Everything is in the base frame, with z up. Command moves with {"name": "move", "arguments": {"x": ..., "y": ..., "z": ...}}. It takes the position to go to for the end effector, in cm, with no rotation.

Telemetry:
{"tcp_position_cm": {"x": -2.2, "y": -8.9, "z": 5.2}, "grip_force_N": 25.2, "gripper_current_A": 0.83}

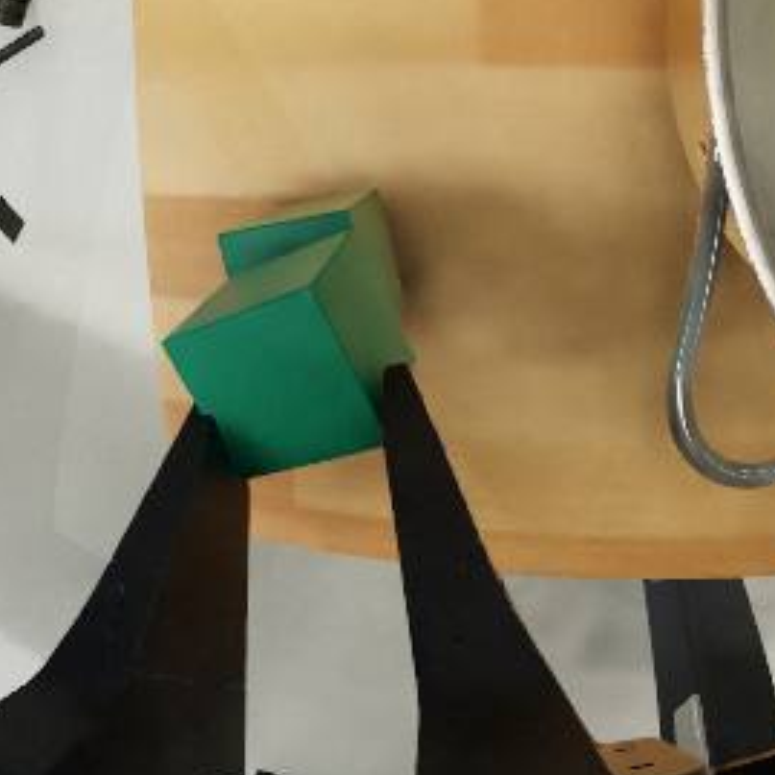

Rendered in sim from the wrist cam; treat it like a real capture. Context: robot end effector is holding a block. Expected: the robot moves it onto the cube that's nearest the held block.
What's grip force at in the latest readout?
25.2 N
